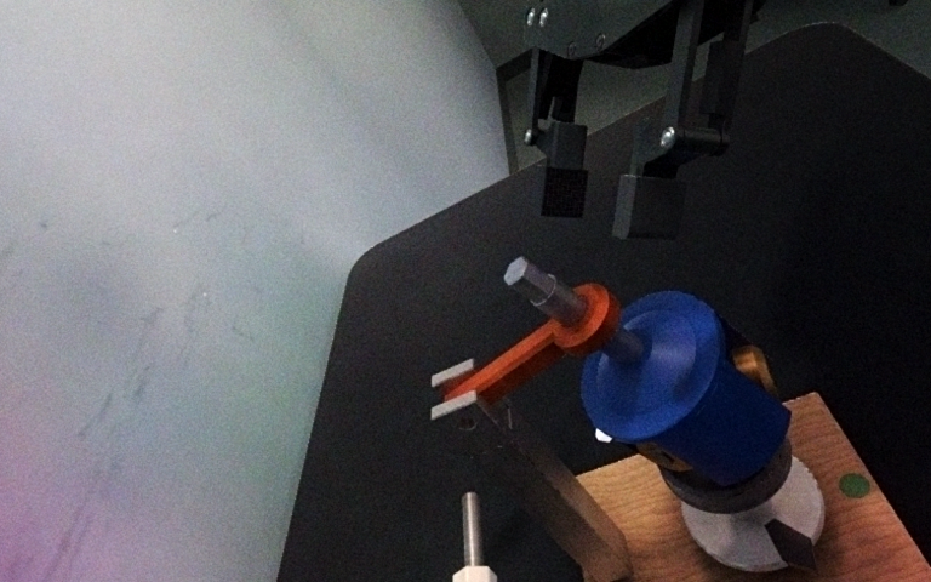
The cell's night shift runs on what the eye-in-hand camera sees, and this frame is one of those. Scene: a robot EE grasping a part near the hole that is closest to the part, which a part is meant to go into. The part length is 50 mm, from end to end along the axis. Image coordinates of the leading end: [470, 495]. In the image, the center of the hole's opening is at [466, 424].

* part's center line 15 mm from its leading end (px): [472, 535]
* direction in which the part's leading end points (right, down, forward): [-0.04, -0.64, 0.76]
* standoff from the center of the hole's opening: 25.6 mm
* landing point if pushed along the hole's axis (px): [468, 436]

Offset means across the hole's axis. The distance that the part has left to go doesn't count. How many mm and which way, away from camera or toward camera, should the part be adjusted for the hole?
7.5 mm toward the camera.

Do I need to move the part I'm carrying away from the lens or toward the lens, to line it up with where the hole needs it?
I need to move it toward the lens.

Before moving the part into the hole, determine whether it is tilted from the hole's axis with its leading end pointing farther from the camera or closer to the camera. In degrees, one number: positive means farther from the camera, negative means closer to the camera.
-1
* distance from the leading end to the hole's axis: 7.5 mm
